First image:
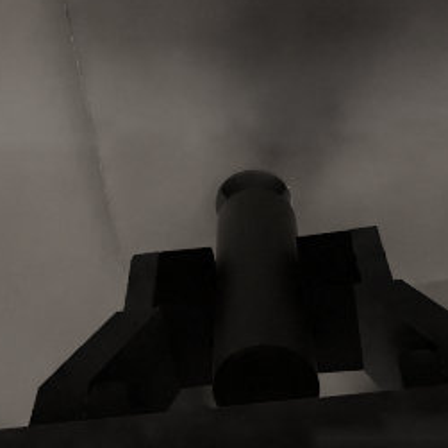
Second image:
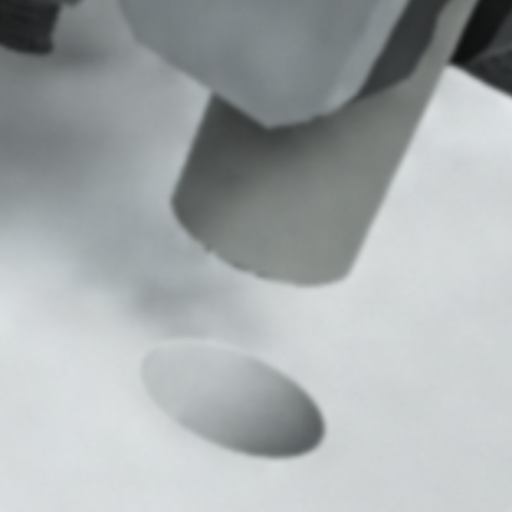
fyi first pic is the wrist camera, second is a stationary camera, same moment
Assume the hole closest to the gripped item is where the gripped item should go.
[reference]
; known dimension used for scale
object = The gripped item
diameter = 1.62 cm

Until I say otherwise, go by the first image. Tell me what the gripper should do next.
Move the gripped item 4 mm farther from the camera. Then slide it straight in.
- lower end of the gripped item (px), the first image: (256, 222)
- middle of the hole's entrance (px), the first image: (253, 204)
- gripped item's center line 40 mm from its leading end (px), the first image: (263, 353)
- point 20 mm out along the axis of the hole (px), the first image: (256, 254)
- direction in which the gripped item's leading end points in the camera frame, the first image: [0.06, -0.30, 0.95]
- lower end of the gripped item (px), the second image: (260, 235)
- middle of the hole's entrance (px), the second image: (233, 395)
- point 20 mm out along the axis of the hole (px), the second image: (319, 195)
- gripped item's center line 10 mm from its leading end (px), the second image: (305, 129)
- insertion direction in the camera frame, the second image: [-0.31, 0.81, 0.50]
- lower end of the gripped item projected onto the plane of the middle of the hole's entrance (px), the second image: (203, 371)
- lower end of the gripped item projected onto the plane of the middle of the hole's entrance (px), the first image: (254, 189)
